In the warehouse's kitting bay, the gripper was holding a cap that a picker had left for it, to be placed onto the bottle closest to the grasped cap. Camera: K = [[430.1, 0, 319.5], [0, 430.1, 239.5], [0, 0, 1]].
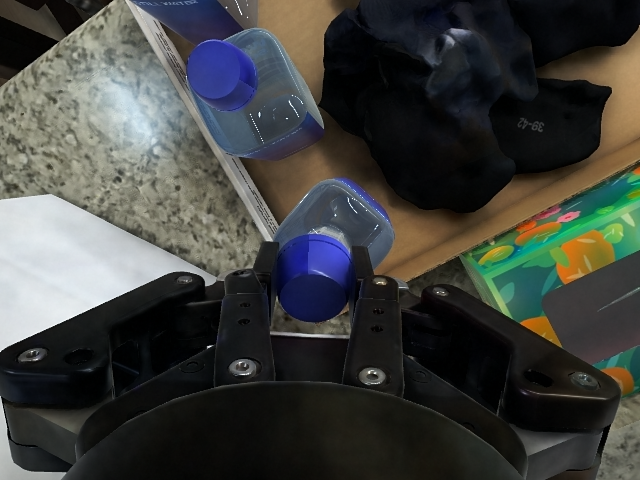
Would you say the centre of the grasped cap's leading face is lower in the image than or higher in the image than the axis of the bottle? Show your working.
Leading end at [314, 263], bottle at [321, 257]
Gap along the axis ≈ 26.1 mm
Pushed straight on, it lands at [322, 252]
Its miss has a component of 5.7 px up in the image
Scale that way ≈ 2.06 px/mm
Offset = 5.7 / 2.06 = 2.8 mm
Answer: higher
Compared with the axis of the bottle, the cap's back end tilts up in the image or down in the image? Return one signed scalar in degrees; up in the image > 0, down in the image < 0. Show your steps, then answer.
Leading end at [314, 263]
20 mm back along its center line: [312, 296]
If it were straight, that would be at [306, 274]
The difference has a component of 23.7 px down in the image
At about 2.58 px/mm, that's 23.7 / 2.58 = 9.2 mm
Its back end leans asin(9.2 / 20) = 27° that way, so its leading end points up in the image
Answer: -27
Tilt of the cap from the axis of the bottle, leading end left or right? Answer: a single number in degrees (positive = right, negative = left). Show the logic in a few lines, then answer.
Leading end at [314, 263]
20 mm back along its center line: [312, 296]
If it were straight, that would be at [306, 274]
The difference has a component of 5.7 px right
At about 2.62 px/mm, that's 5.7 / 2.62 = 2.2 mm
Its back end leans asin(2.2 / 20) = 6° that way, so its leading end points left
Answer: -6
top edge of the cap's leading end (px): [313, 232]
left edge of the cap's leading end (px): [276, 264]
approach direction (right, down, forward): [0.14, -0.15, 0.98]
